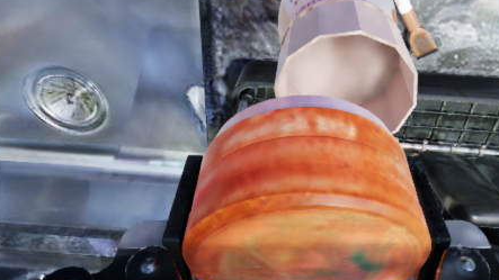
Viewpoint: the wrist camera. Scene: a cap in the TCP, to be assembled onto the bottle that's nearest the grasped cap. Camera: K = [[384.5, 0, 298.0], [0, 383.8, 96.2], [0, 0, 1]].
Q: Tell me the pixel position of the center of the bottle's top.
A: (345, 96)

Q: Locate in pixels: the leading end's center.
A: (303, 159)

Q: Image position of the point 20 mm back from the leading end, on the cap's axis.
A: (304, 209)

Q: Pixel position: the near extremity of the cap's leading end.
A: (296, 94)

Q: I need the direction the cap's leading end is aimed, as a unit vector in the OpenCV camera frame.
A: [-0.02, -0.70, 0.72]

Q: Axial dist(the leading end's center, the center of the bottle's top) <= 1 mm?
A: No

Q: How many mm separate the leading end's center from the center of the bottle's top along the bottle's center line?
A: 41.6 mm

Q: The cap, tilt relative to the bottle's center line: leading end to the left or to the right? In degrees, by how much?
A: 2.2° left

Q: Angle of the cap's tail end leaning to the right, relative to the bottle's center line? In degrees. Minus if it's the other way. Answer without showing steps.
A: 2.2

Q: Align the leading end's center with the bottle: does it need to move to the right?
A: Yes

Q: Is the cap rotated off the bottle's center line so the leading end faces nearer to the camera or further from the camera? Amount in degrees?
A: 10.3° nearer
